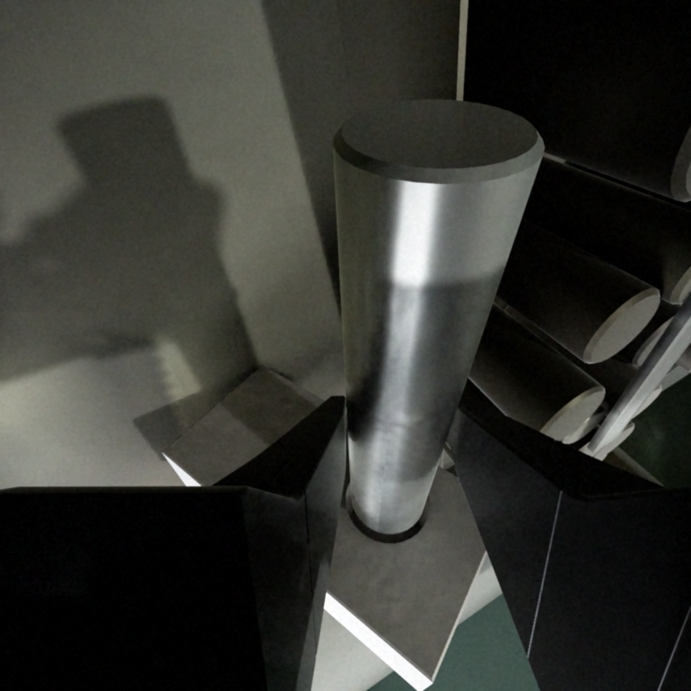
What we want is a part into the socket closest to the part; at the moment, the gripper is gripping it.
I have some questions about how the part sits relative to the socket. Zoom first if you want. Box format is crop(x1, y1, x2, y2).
crop(260, 330, 550, 620)
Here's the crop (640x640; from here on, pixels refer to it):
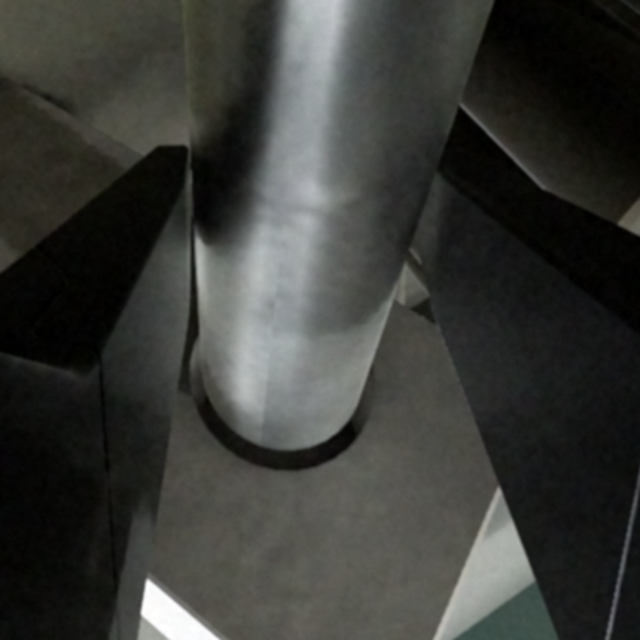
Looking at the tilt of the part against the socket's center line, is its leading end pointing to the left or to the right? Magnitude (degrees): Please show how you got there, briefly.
Leading end at [281, 366]
50 mm back along its center line: [300, 222]
If it were straight, that would be at [296, 205]
The difference has a component of 5.6 px to the right
At about 7.61 px/mm, that's 5.6 / 7.61 = 0.7 mm
Its rear end leans asin(0.7 / 50) = 1° that way, so its leading end points to the left
So: Left, 1°
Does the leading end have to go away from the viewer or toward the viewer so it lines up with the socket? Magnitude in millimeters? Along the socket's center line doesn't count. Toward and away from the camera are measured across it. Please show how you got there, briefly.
Leading end at [281, 366], socket at [281, 372]
Gap along the axis ≈ 1.5 mm
Pushed straight in, it lands at [281, 370]
Its miss has a component of 1.5 px away from the viewer
Scale that way ≈ 5.55 px/mm
Offset = 1.5 / 5.55 = 0.3 mm
So: Toward, 0.3 mm
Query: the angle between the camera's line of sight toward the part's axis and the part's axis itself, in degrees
21°
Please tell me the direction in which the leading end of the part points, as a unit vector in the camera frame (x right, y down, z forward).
[0.03, 0.67, 0.74]
